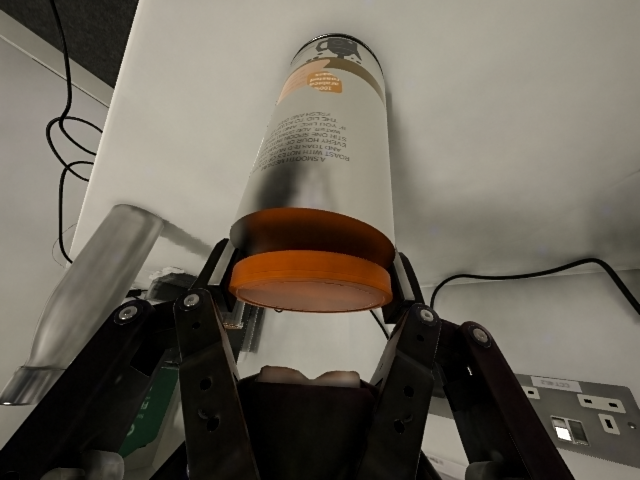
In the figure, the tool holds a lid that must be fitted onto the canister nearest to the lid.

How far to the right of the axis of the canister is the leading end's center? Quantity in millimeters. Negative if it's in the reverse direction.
+2
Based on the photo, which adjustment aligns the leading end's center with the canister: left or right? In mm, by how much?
Left, 2 mm
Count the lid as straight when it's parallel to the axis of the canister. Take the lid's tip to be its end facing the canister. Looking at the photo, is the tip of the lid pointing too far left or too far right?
It's pointing too far left.
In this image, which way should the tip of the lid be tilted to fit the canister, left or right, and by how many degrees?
Right, 4 degrees
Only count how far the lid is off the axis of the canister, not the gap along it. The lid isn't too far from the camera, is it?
Yes, it is.
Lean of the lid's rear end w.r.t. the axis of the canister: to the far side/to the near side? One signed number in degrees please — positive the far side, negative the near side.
0
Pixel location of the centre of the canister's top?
(311, 255)
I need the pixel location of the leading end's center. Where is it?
(311, 281)
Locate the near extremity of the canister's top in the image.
(317, 208)
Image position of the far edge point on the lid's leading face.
(309, 297)
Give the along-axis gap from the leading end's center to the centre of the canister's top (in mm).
7 mm
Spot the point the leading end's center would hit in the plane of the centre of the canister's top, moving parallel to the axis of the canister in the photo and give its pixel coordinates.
(313, 268)
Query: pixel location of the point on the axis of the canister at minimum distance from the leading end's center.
(309, 270)
